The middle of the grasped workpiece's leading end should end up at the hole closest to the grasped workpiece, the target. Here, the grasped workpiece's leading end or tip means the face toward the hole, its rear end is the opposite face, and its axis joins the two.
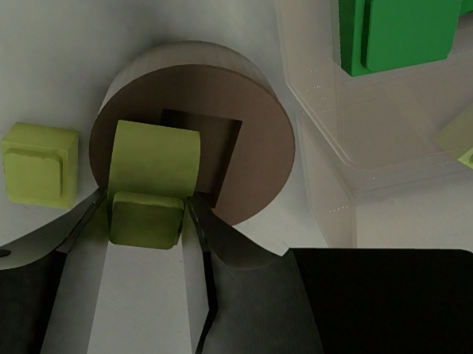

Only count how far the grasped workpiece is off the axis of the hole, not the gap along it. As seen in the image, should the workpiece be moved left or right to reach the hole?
Right
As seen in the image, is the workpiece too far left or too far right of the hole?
Too far left
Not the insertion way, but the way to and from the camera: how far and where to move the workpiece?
1.9 mm closer to the camera
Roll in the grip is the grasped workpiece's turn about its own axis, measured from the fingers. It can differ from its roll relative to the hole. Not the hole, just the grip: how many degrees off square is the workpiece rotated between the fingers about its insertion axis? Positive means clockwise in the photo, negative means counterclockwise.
9°
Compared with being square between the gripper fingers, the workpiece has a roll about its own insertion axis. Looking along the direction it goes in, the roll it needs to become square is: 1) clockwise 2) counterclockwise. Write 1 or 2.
2
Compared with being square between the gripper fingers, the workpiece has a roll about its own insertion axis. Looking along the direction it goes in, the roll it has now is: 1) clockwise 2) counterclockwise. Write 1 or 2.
1
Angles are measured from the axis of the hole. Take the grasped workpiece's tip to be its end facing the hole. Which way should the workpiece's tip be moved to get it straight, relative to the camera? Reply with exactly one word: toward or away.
away
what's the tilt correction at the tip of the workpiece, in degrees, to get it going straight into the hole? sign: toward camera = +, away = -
-4°
